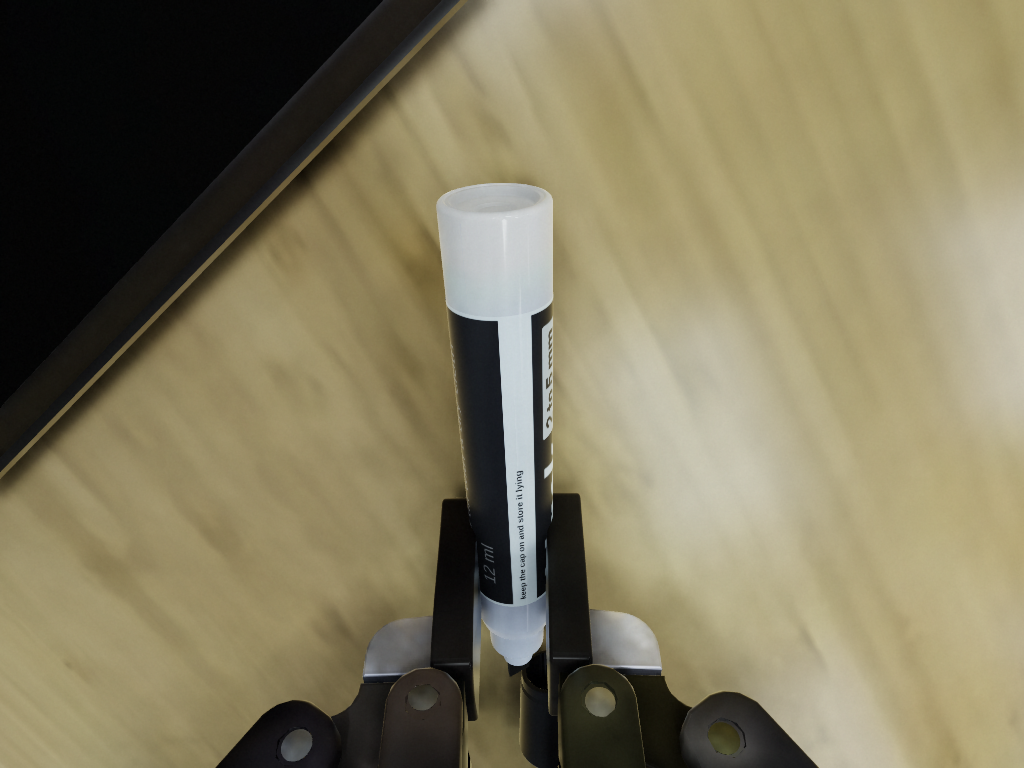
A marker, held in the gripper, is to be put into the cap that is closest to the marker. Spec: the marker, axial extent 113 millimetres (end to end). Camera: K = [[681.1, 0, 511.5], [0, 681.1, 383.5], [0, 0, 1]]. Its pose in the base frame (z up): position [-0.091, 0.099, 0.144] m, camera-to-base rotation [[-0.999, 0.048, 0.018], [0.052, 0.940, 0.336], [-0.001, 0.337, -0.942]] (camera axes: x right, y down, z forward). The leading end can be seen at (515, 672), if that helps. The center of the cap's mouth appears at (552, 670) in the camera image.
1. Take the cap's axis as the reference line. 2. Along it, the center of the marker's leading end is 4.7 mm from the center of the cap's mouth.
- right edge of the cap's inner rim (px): (578, 669)
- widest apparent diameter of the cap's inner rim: 52 px
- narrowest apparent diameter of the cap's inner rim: 38 px
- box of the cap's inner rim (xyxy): [526, 651, 578, 690]
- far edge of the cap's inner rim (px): (550, 651)
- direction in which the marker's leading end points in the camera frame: [0.04, 0.86, 0.51]
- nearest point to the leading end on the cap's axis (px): (551, 654)
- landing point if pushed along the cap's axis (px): (516, 688)
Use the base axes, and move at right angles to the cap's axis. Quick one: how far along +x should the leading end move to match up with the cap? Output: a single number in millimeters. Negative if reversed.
-9
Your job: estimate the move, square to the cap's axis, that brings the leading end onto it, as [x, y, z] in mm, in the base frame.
[-9.0, 0.0, -5.5]
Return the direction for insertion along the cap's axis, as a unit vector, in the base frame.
[0.00, 1.00, 0.00]
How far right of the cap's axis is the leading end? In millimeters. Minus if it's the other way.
-9
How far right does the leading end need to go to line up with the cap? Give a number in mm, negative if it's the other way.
9
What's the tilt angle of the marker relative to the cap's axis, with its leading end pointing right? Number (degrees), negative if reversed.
-0.6
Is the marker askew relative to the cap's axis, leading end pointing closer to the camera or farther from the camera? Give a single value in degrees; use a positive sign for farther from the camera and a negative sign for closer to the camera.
11.2
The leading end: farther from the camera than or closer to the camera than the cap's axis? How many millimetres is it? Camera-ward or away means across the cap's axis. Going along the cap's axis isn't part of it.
5 mm closer
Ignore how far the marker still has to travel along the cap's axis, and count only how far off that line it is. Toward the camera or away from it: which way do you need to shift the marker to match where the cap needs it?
Away
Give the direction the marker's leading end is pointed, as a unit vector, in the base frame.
[0.01, 0.98, -0.20]
